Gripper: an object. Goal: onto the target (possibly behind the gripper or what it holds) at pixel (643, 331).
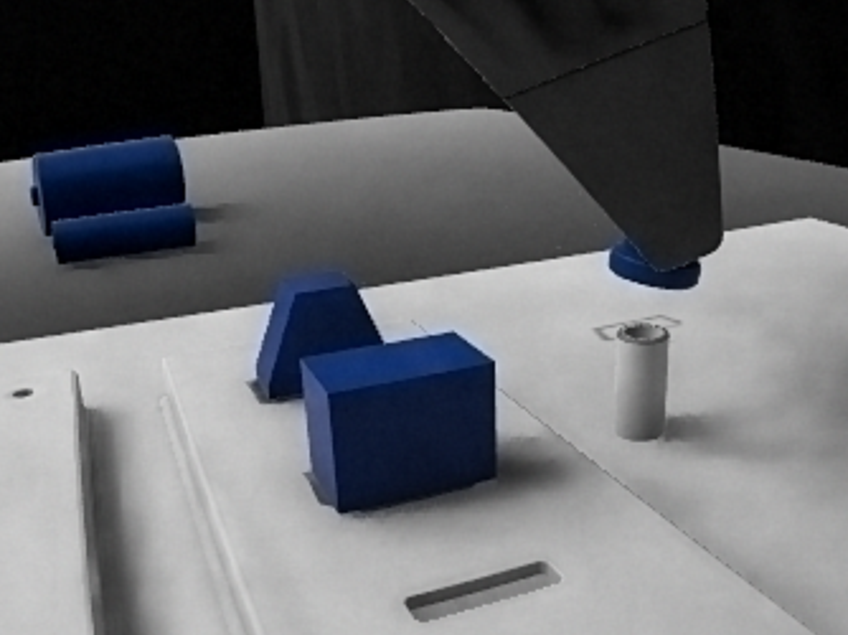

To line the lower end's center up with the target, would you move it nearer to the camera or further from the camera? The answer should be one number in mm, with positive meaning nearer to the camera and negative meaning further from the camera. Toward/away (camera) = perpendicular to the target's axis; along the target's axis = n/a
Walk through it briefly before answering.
Lower end at [652, 275], target at [643, 331]
Gap along the axis ≈ 8.5 mm
Pushed straight on, it lands at [651, 327]
Its miss has a component of 4.1 px further from the camera
Scale that way ≈ 2.12 px/mm
Offset = 4.1 / 2.12 = 1.9 mm
Answer: 1.9
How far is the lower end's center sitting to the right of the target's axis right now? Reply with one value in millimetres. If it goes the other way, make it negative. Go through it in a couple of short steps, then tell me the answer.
Lower end at [652, 275], target at [643, 331]
Gap along the axis ≈ 8.5 mm
Pushed straight on, it lands at [651, 327]
Its miss has a component of 8.1 px to the right
Scale that way ≈ 6.31 px/mm
Offset = 8.1 / 6.31 = 1.3 mm
Answer: 1.3
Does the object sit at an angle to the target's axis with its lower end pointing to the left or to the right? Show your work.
Lower end at [652, 275]
10 mm back along its center line: [664, 213]
If it were straight, that would be at [653, 212]
The difference has a component of 11.4 px to the right
At about 6.48 px/mm, that's 11.4 / 6.48 = 1.8 mm
Its rear end leans asin(1.8 / 10) = 10° that way, so its lower end points to the left
Answer: left
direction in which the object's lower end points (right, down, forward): [-0.12, 0.95, 0.28]
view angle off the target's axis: 71 degrees
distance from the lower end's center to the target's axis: 2.3 mm
